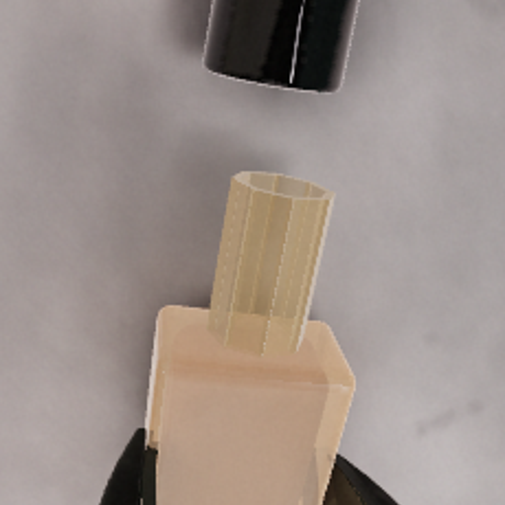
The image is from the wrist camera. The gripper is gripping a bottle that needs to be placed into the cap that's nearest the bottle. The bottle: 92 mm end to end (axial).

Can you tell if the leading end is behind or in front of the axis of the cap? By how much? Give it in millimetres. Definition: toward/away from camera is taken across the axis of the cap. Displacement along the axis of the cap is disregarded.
Unclear from this view: probably between 10.0 mm in front and 4.0 mm behind. I'd look again from closer, or from another side.

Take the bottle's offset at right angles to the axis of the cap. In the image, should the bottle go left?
Yes

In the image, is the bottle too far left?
No

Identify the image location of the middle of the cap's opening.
(271, 79)

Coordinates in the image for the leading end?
(284, 185)

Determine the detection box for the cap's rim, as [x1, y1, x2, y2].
[212, 68, 330, 92]

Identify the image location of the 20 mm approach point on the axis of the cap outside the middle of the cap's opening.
(249, 203)

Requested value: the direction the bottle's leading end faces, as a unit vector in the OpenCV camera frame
[0.19, -0.93, -0.30]

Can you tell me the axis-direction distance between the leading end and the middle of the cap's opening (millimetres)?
15.9

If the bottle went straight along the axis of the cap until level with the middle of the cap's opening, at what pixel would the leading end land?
(303, 85)

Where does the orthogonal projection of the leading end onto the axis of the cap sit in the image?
(253, 178)
